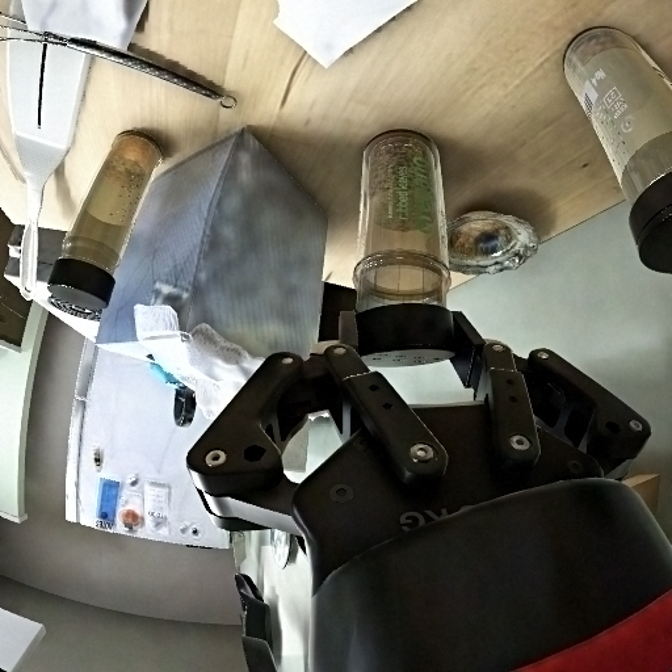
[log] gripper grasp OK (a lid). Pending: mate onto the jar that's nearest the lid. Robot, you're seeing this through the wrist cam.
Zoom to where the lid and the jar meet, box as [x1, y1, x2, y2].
[310, 200, 500, 390]
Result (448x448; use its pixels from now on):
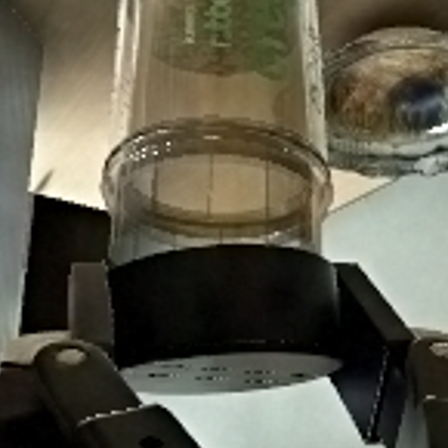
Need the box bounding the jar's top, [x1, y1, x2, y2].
[109, 218, 321, 293]
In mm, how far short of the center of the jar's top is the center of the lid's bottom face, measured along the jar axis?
3.4 mm
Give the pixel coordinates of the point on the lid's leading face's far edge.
[213, 311]
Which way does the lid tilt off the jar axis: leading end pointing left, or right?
Left
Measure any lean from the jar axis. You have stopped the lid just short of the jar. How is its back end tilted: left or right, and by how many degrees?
Right, 6°
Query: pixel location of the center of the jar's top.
[215, 260]
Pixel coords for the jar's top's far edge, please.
[213, 293]
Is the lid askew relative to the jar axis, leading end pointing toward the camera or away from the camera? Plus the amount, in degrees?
3° toward
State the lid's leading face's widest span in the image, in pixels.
241
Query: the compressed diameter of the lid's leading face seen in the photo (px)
67
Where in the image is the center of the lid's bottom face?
[215, 282]
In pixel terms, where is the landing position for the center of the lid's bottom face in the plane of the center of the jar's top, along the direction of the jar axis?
[216, 266]
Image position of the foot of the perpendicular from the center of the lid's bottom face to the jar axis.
[214, 276]
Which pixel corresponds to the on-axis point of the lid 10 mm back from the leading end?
[219, 329]
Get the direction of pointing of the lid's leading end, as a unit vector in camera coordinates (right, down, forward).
[-0.02, -0.97, 0.24]
